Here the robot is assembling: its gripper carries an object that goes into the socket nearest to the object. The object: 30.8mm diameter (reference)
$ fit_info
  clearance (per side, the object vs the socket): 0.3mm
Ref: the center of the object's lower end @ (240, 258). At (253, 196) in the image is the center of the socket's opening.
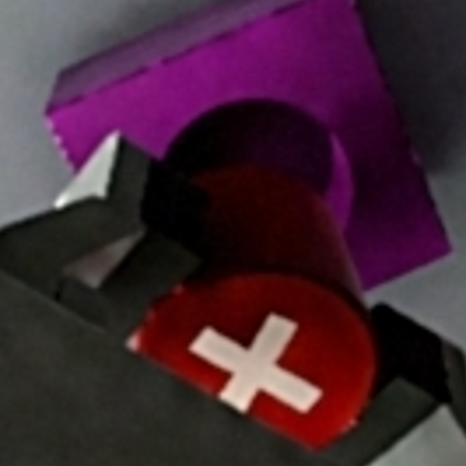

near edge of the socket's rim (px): (229, 101)
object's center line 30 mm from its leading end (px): (258, 371)
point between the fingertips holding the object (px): (264, 271)
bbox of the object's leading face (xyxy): [135, 163, 343, 346]
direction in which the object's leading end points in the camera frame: [-0.03, -0.33, 0.94]
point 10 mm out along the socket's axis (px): (260, 216)
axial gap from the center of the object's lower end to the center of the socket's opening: 13.1 mm
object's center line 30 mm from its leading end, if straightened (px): (260, 346)
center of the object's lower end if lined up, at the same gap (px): (262, 223)
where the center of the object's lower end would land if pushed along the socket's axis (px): (233, 229)
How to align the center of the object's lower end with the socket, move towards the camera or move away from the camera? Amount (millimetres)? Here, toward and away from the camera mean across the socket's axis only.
towards, 4.5 mm
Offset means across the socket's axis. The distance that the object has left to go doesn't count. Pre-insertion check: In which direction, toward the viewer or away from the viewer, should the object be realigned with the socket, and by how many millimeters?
Toward the viewer, 4.5 mm
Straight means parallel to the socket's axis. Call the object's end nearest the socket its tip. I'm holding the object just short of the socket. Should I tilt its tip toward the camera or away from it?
Away from the camera.
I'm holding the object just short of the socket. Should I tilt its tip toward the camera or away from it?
Away from the camera.
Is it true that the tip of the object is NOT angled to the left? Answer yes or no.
yes
